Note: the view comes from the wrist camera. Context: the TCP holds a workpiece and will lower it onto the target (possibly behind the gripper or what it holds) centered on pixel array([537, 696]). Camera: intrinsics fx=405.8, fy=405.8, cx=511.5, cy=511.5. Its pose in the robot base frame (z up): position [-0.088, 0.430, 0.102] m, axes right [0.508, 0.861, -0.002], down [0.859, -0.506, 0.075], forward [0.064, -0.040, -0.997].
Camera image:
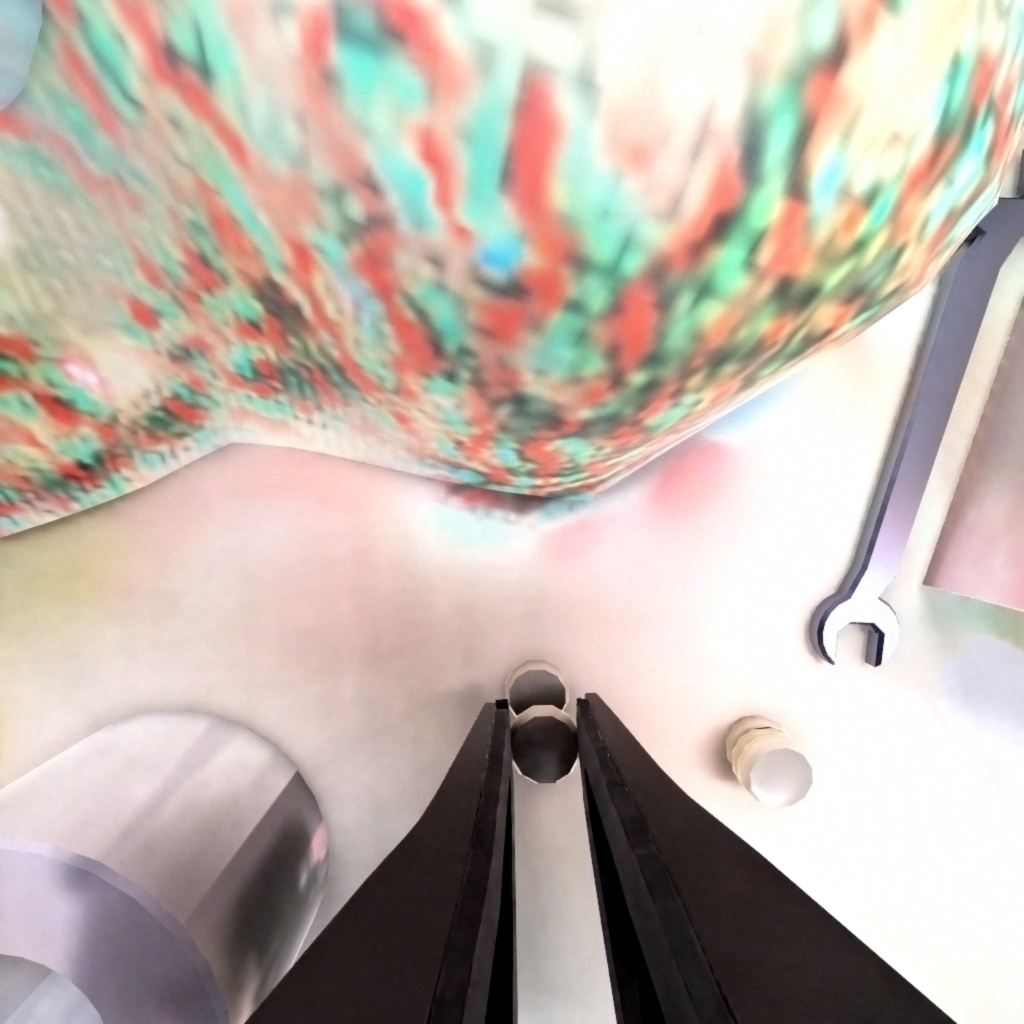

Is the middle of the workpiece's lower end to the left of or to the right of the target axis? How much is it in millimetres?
right, 0.3 mm
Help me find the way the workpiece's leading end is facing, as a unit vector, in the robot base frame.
[0.14, -0.05, -0.99]
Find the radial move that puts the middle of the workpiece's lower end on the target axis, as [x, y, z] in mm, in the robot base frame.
[-5.0, 1.9, 0.0]
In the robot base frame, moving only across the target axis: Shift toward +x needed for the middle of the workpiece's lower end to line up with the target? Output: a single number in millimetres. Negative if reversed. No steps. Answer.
-5.0
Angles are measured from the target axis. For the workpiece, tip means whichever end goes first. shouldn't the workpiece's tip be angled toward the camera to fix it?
yes
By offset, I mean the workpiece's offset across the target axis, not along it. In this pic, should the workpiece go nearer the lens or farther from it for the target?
Nearer
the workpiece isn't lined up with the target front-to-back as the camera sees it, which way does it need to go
forward, toward the camera
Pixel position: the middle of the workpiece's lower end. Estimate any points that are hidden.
(543, 739)
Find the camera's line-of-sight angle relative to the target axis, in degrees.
29.0°
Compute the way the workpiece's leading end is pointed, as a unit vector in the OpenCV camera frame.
[0.03, 0.07, 1.00]
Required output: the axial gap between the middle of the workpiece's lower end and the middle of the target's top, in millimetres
8.6 mm
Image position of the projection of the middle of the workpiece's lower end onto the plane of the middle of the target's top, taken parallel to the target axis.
(541, 717)
